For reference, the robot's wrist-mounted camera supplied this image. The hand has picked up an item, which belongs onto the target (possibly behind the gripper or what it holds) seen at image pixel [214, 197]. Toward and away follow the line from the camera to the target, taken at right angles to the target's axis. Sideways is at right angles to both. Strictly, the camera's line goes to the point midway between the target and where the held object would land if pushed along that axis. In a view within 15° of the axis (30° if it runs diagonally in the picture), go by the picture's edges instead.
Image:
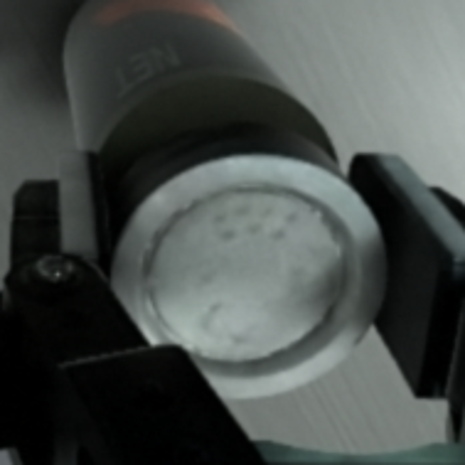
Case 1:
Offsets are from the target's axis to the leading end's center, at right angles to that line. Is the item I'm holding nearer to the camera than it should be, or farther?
It's farther than it should be.

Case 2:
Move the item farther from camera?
No

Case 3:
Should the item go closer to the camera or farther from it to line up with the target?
Closer

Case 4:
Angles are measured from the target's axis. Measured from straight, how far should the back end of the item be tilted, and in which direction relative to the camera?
3.8°, toward the camera

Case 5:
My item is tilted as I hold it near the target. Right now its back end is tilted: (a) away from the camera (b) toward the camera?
a

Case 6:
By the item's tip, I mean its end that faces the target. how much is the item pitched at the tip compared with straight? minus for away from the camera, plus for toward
+3.8°
